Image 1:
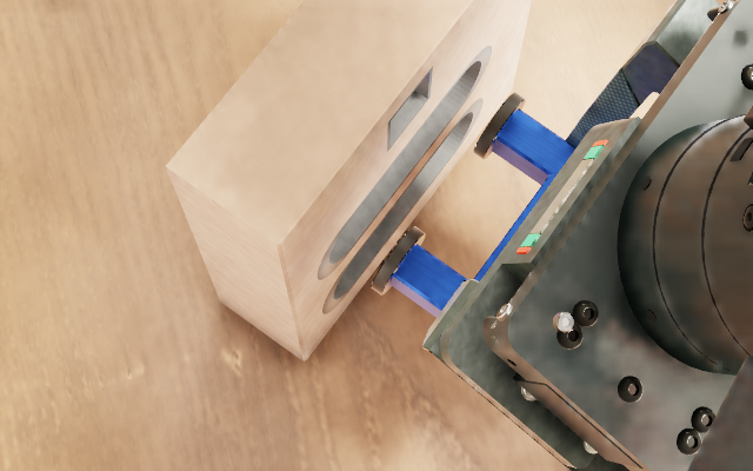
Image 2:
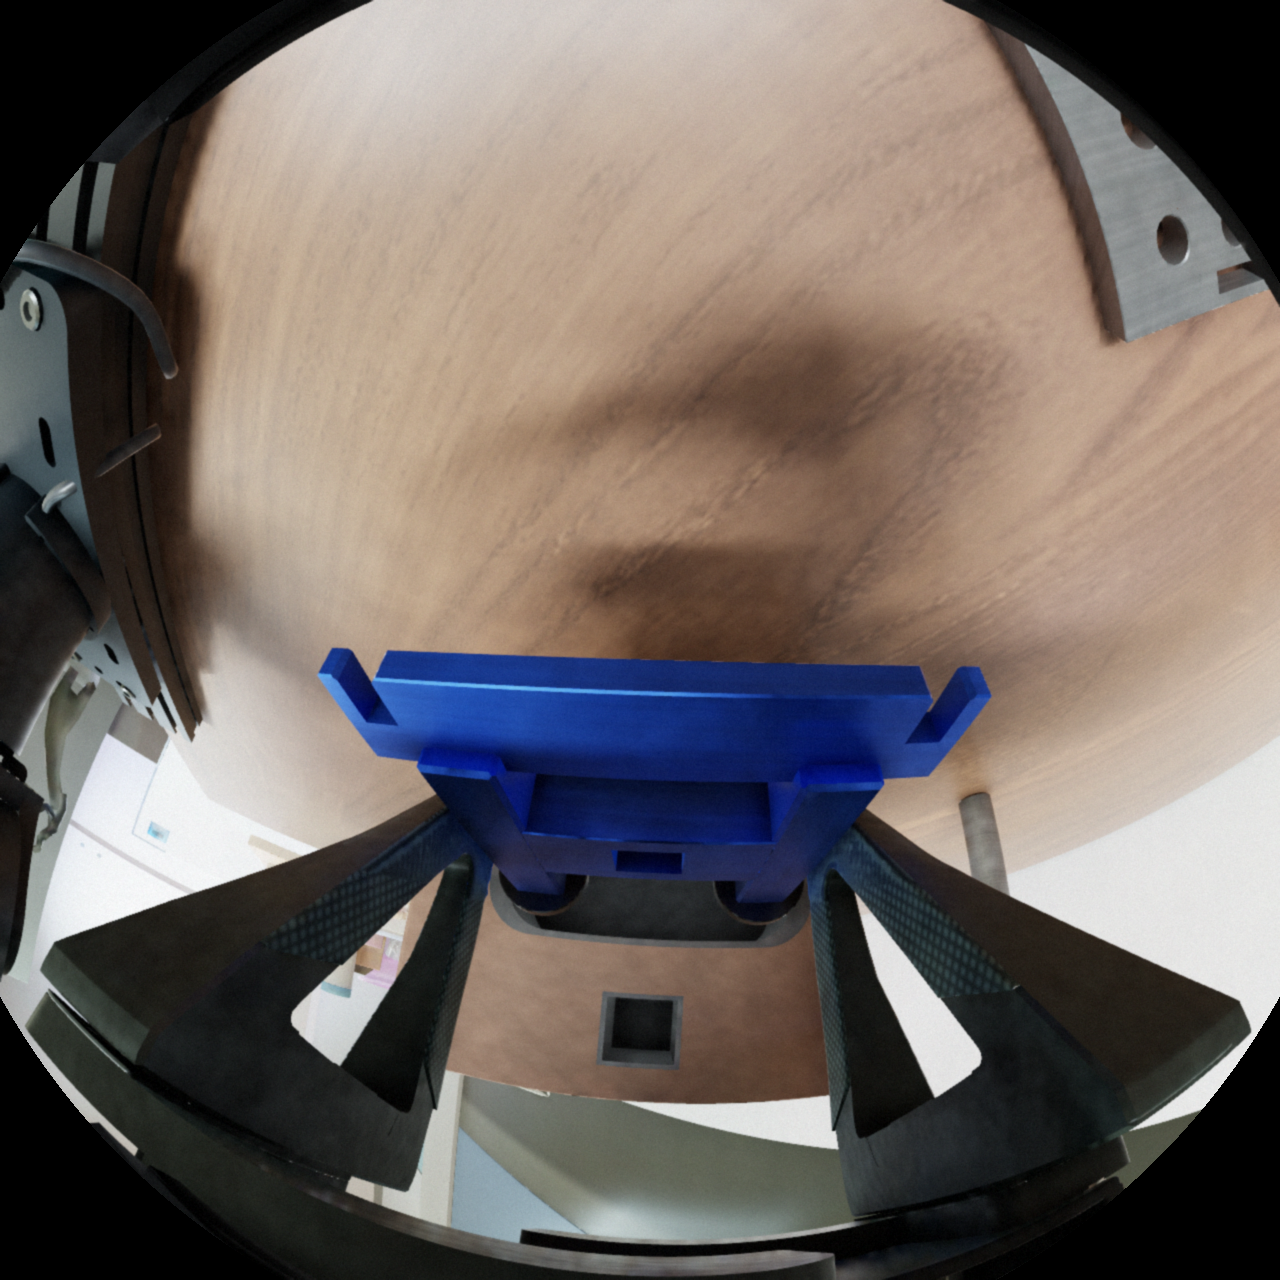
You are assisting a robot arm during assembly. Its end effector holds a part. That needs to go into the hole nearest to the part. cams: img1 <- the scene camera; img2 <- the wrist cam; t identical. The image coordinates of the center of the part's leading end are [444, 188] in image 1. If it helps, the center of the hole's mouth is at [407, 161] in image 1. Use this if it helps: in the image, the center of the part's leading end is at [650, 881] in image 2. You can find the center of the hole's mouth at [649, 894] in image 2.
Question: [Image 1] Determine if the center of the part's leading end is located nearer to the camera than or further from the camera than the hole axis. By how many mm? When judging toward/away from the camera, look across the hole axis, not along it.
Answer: further, 0.5 mm

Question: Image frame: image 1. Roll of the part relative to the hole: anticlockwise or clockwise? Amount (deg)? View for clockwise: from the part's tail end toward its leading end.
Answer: anticlockwise, 0.6°

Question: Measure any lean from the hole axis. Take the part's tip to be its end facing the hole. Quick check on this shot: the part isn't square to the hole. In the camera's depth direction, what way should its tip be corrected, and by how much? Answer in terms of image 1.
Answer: Away from the camera, 3.6°
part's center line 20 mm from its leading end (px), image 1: [499, 227]
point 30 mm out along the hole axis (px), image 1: [490, 217]
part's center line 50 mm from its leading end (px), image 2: [649, 795]
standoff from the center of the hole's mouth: 13.7 mm
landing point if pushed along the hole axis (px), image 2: [650, 892]
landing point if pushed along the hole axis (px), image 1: [406, 162]
